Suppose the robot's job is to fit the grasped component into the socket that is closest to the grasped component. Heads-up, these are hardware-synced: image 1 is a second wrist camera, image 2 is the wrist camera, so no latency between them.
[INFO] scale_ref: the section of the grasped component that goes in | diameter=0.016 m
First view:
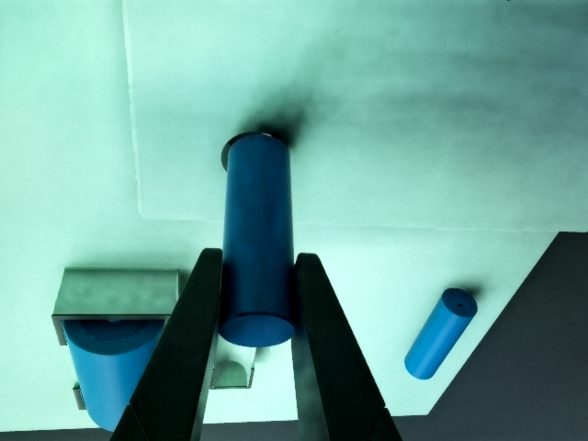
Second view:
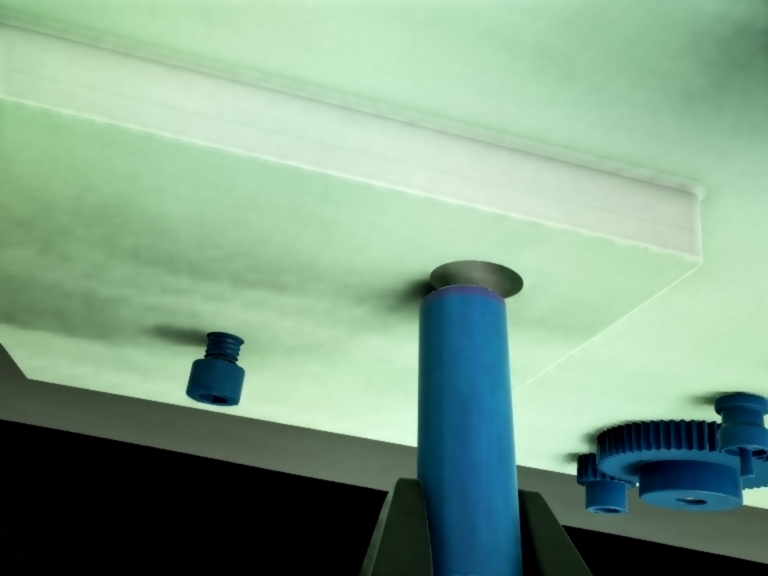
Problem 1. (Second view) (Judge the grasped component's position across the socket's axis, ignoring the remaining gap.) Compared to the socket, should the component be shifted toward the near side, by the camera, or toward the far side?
Toward the near side, 3.1 mm.
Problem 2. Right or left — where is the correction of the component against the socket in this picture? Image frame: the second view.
Right
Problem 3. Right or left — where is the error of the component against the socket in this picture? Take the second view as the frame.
Left
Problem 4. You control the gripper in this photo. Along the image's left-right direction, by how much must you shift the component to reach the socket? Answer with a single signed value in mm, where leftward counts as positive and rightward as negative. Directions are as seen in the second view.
-2.1 mm
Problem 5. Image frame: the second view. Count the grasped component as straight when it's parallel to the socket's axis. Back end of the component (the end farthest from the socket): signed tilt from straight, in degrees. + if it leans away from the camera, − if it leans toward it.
-7°
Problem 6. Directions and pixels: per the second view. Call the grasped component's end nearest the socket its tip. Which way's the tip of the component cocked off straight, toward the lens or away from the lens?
Away
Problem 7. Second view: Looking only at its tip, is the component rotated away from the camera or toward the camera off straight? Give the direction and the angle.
Away from the camera, 7°
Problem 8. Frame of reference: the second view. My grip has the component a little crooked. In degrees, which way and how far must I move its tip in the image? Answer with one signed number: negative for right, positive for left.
-5°
